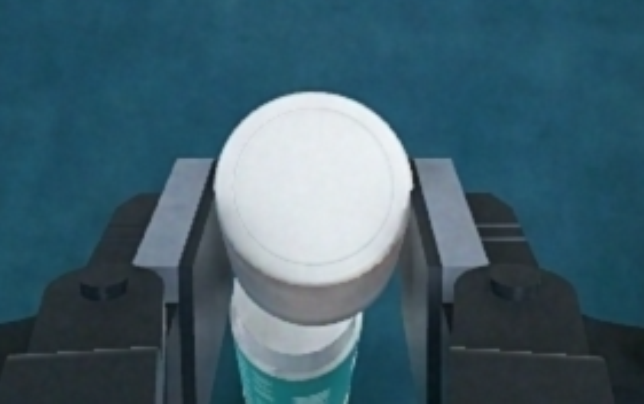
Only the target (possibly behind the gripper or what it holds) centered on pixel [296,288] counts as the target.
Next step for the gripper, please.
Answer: Swing the grasped cap's rear end 4° away from the camera, pivoting on its lower end. Move the grasped cap 2.6 mm left and 2.4 mm away from the camera. Then slide it straight on.
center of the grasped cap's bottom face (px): [313, 237]
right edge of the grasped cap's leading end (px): [399, 237]
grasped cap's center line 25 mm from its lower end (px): [313, 185]
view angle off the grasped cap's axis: 14°
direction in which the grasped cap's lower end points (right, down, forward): [0.02, 0.49, 0.87]
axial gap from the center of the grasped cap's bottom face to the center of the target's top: 34.8 mm
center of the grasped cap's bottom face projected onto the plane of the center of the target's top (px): [311, 303]
